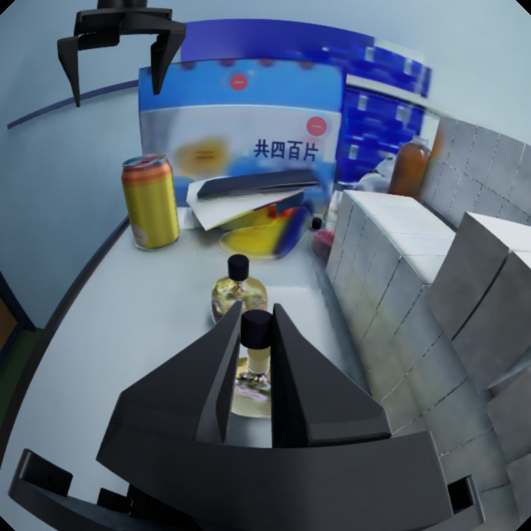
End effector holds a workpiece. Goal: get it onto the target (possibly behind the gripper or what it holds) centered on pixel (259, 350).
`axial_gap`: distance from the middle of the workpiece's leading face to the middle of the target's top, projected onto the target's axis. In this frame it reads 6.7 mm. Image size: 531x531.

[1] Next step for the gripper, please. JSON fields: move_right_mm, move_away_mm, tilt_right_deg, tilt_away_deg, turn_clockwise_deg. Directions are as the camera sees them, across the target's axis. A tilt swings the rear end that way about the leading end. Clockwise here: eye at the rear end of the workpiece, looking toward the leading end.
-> {"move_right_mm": 1.7, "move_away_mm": -0.4, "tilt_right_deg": -1, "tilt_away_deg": -24, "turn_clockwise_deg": 0}
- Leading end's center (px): (256, 342)
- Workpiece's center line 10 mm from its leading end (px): (257, 323)
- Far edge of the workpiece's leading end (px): (256, 334)
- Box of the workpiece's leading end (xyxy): [239, 334, 272, 350]
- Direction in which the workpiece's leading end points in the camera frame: [-0.07, 0.97, 0.22]
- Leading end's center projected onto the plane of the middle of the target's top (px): (255, 350)
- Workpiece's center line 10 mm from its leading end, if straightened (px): (256, 329)
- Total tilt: 24°
